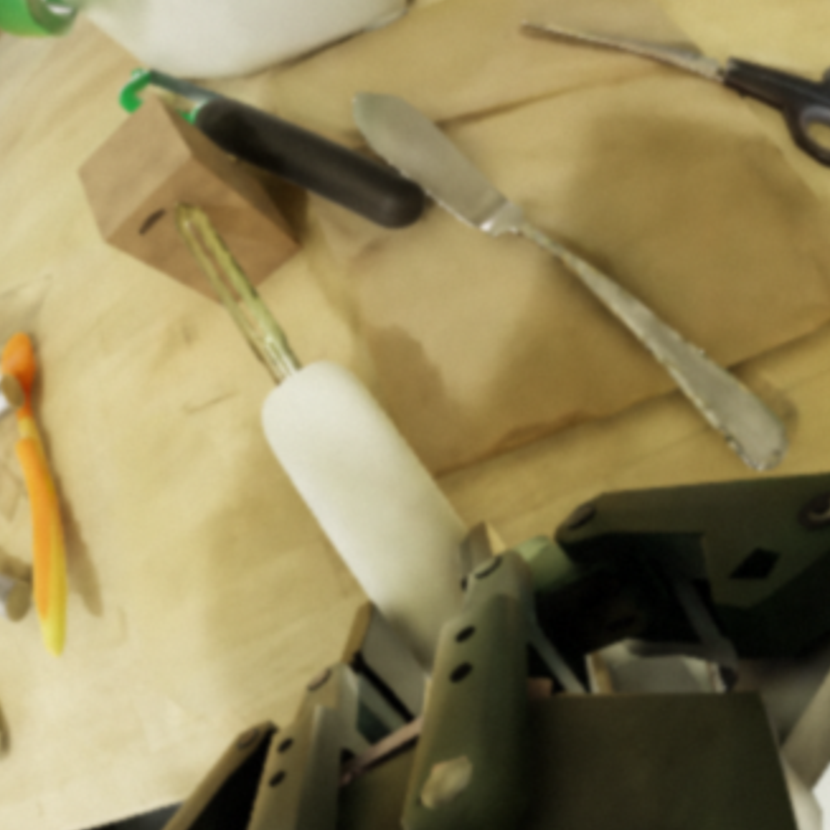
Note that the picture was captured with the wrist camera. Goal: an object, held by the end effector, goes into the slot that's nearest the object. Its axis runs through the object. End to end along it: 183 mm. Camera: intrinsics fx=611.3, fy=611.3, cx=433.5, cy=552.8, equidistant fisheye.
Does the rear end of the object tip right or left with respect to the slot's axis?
right

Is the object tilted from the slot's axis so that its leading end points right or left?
left

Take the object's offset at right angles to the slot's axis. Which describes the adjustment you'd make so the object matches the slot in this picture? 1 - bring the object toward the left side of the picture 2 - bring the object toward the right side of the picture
1

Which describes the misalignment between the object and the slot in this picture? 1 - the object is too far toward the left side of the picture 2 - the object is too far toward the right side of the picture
2

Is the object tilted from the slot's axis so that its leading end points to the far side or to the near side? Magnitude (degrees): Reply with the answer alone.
11.3° to the near side

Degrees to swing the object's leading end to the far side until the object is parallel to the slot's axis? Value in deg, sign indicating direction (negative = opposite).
11.3

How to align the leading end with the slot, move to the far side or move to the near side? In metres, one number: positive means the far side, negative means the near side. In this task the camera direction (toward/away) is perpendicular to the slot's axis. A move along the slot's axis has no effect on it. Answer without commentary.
0.0044

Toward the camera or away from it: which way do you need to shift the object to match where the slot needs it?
Away

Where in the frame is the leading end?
x=176, y=203

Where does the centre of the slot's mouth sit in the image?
x=151, y=220

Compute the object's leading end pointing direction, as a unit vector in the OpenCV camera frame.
[-0.56, -0.83, -0.05]

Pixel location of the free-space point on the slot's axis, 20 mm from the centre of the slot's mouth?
x=170, y=260

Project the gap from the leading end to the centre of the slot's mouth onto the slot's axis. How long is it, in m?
0.0035 m

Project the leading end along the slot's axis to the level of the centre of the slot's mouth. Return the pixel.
x=173, y=197

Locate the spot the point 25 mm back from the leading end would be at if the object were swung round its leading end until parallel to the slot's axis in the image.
x=203, y=253

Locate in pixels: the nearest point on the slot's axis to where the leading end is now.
x=154, y=227
